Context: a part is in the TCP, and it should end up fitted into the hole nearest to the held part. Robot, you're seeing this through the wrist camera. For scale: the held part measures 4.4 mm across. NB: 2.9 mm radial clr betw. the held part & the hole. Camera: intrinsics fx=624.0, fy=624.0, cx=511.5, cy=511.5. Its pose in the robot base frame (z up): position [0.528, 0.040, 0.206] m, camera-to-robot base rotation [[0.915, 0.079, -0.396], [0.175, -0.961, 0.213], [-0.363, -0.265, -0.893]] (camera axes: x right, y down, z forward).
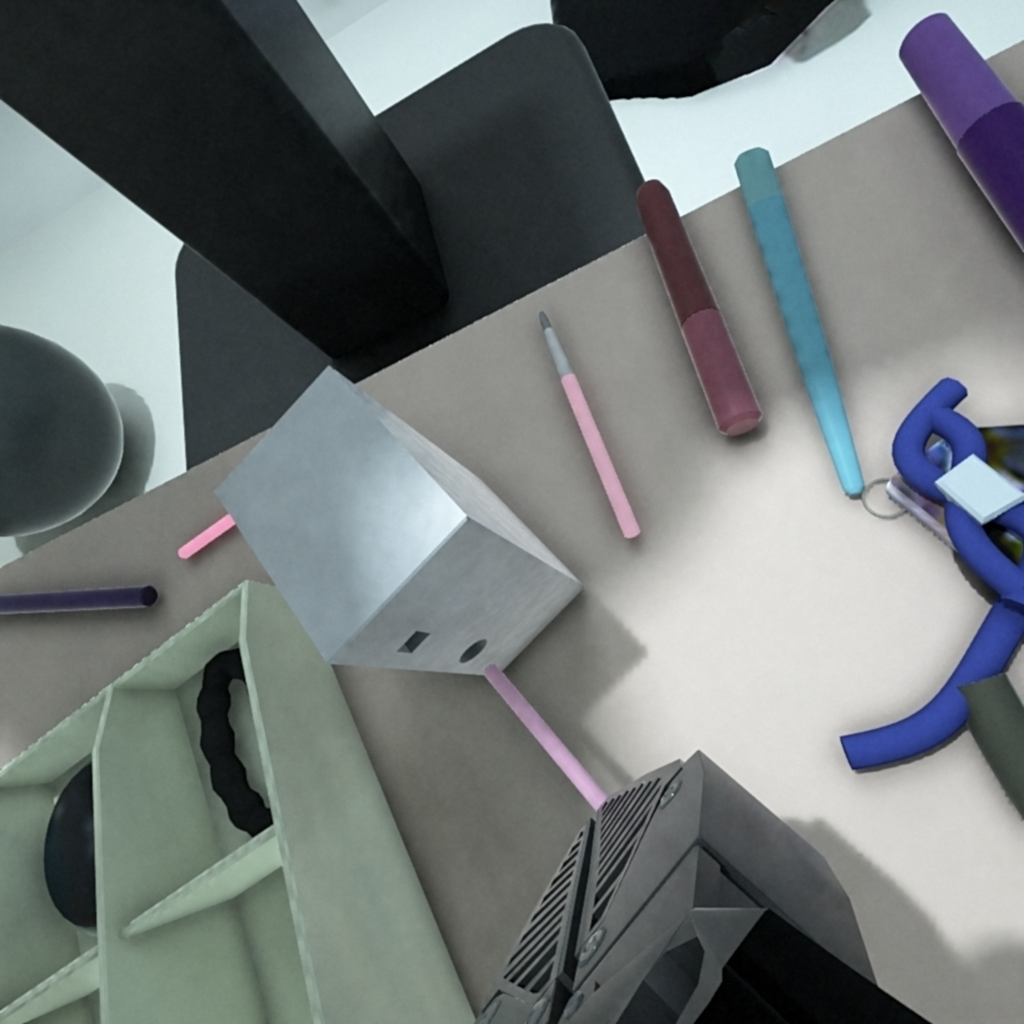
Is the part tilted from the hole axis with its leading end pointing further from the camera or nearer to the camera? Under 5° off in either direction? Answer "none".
Further
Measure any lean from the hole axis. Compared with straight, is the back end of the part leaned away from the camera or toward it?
Toward the camera
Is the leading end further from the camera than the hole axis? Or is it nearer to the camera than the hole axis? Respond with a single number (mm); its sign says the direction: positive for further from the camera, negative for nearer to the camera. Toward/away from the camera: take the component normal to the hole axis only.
1
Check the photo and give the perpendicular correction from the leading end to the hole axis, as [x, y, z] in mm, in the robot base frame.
[-0.1, -0.1, 0.8]
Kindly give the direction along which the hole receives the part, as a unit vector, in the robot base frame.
[-0.80, 0.60, 0.00]
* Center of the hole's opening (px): [473, 651]
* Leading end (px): [488, 668]
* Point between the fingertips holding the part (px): [640, 859]
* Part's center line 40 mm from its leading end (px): [579, 776]
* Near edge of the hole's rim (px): [469, 646]
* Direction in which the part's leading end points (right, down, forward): [-0.60, -0.54, 0.59]
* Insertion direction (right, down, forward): [-0.62, -0.64, 0.44]
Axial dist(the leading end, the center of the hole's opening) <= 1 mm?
No
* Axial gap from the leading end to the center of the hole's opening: 7 mm
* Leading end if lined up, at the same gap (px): [487, 668]
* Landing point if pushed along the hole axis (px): [474, 651]
